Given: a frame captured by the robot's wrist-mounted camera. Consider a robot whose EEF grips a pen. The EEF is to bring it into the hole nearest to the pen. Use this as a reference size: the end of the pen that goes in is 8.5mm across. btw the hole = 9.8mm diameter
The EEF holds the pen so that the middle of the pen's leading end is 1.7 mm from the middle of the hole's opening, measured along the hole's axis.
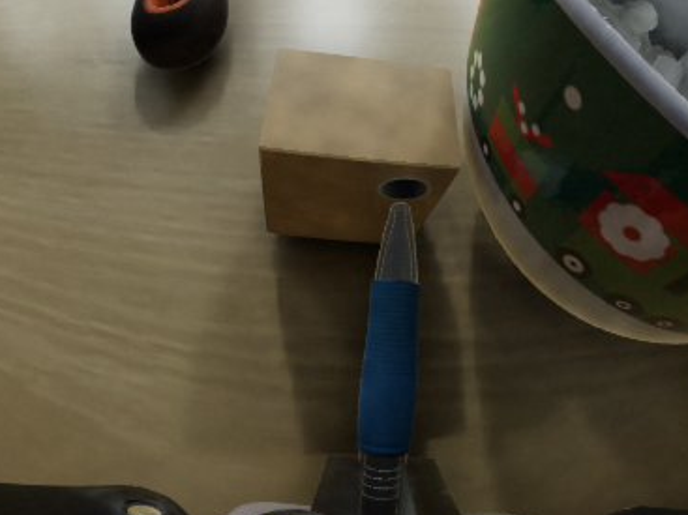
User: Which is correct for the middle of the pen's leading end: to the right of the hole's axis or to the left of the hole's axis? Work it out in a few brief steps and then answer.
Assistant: Leading end at (400, 204), hole at (404, 189)
Gap along the axis ≈ 1.7 mm
Pushed straight in, it lands at (400, 197)
Its miss has a component of 3.9 px left
Scale that way ≈ 4.67 px/mm
Offset = 3.9 / 4.67 = 0.8 mm
So: Left
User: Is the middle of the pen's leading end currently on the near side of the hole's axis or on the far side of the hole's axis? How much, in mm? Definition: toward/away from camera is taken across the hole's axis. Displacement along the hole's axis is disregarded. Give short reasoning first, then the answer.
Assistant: Leading end at (400, 204), hole at (404, 189)
Gap along the axis ≈ 1.7 mm
Pushed straight in, it lands at (400, 197)
Its miss has a component of 7.8 px to the far side
Scale that way ≈ 2.0 px/mm
Offset = 7.8 / 2.0 = 3.9 mm
So: 3.9 mm to the far side
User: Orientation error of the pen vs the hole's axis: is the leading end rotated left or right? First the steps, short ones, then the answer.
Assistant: Leading end at (400, 204)
50 mm back along its center line: (382, 434)
If it were straight, that would be at (402, 442)
The difference has a component of 20.7 px left
At about 5.26 px/mm, that's 20.7 / 5.26 = 3.9 mm
Its tail end leans asin(3.9 / 50) = 4° that way, so its leading end points right
So: Right
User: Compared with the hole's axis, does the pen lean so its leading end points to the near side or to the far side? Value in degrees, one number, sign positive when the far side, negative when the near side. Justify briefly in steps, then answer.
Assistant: If it were straight, the pen would be seen about 66° from end-on
It's seen about 77° from end-on
Its tail end leans 77 - 66 = 11° to the far side, so its leading end points to the near side
So: -11
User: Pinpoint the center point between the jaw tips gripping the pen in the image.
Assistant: (378, 495)
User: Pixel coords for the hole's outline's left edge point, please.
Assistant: (381, 190)
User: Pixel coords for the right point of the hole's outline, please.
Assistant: (427, 189)
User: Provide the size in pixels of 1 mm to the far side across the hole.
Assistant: 2.1
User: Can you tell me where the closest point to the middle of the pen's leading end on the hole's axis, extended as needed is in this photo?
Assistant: (404, 196)
